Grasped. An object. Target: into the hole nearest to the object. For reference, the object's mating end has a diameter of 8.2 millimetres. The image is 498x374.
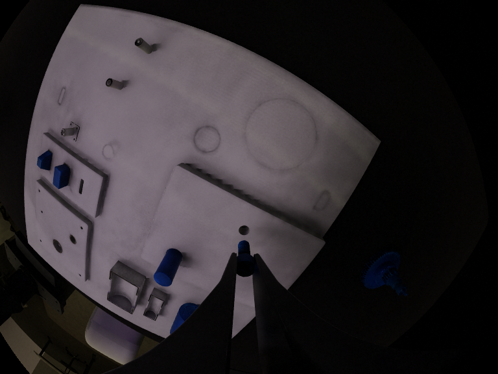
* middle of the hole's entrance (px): (244, 230)
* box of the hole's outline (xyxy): [238, 225, 249, 235]
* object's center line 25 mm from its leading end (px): (244, 265)
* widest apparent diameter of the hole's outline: 11 px
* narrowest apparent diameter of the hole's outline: 9 px
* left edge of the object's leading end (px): (237, 244)
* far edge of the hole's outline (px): (244, 235)
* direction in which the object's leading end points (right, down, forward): [-0.05, -0.26, 0.97]
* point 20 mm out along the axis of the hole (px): (244, 242)
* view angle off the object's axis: 31°
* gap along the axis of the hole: 2.82 cm
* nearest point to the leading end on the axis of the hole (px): (244, 248)
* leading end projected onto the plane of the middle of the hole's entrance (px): (243, 227)
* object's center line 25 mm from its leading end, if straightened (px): (244, 266)

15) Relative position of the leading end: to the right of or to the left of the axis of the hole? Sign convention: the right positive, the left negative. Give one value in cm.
-0.07

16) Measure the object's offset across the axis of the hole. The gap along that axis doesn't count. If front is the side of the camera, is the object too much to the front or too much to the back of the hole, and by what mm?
Too much to the front, 3.4 mm.
